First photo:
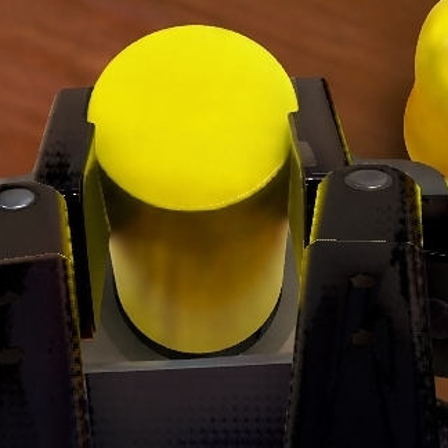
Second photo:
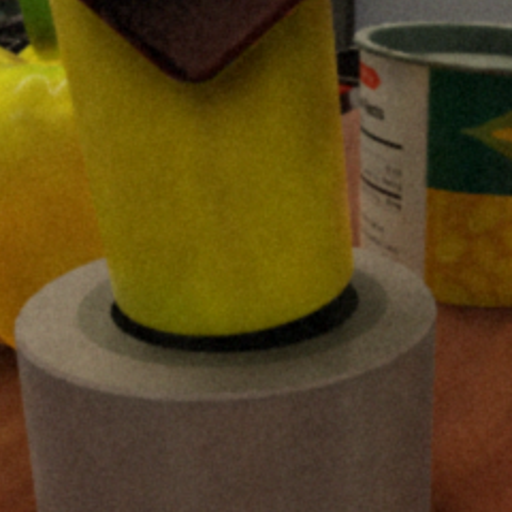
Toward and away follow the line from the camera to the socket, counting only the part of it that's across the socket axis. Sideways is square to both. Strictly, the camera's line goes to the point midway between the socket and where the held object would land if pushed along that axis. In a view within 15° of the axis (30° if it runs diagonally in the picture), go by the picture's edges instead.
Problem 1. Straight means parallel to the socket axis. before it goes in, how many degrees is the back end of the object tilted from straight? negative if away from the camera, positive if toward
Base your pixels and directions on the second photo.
+6°

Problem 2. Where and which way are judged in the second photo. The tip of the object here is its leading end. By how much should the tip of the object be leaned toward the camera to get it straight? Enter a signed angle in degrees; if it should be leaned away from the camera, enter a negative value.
6°

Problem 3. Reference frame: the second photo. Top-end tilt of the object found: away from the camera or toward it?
The top end is tilted 6° toward the camera.

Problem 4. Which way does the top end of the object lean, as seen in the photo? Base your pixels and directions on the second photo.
Left
